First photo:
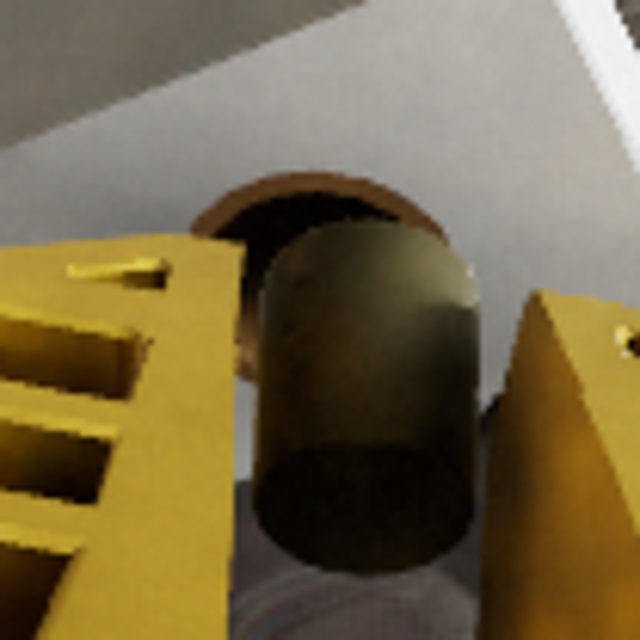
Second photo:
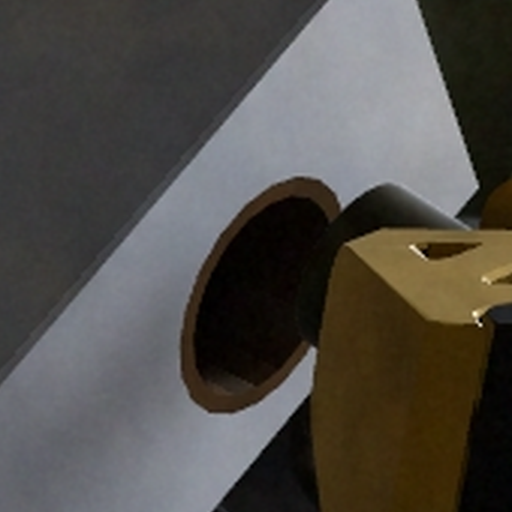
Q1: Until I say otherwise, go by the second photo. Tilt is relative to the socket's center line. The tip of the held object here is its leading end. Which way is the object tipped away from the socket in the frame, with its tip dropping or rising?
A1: rising

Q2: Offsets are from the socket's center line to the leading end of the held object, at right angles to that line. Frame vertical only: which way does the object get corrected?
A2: Toward the bottom

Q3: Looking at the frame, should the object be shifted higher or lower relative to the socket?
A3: Lower

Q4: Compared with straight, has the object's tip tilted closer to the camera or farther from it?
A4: Closer to the camera.

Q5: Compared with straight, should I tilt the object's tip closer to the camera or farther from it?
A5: Farther from the camera.

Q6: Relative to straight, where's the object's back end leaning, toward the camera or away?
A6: It's leaning away from the camera.
